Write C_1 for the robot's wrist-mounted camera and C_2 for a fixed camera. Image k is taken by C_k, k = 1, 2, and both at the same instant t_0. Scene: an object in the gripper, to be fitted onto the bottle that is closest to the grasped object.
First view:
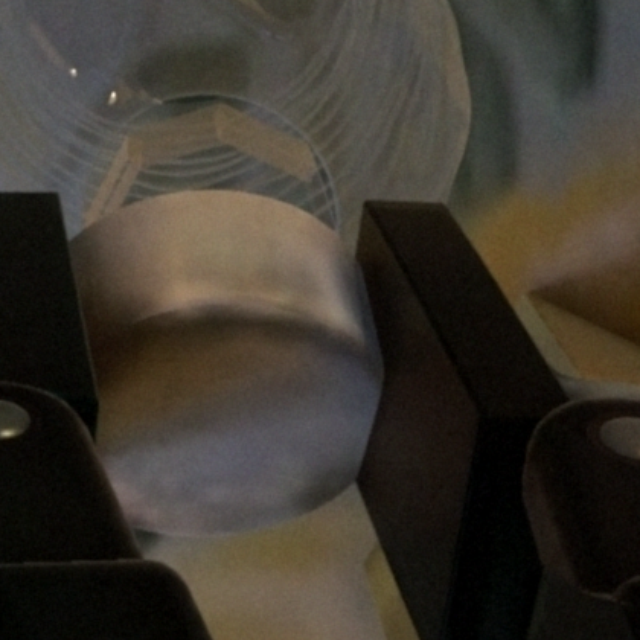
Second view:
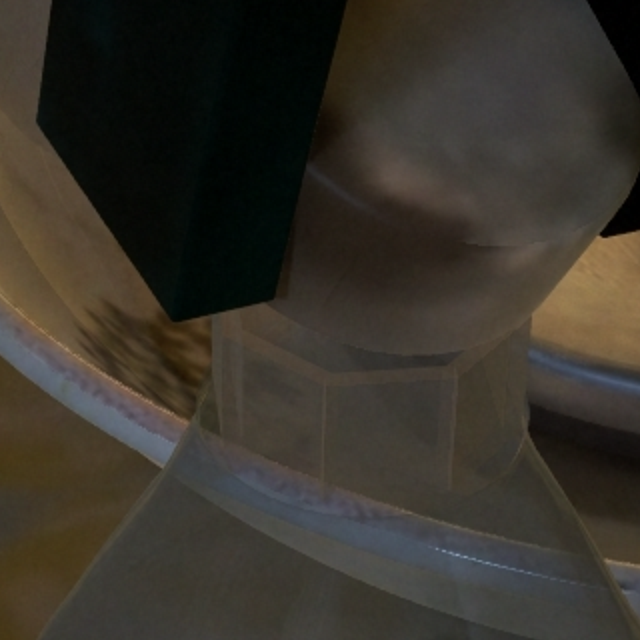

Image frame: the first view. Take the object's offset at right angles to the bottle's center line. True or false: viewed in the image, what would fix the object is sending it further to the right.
True
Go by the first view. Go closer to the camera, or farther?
Closer.
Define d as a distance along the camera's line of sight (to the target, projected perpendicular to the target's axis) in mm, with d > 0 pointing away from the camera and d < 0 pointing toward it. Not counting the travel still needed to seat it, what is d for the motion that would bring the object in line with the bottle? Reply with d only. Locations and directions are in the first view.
-1.7
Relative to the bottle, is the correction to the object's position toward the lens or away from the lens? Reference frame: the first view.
Toward the lens
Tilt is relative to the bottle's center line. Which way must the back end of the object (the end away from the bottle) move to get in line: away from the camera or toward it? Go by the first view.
Toward it
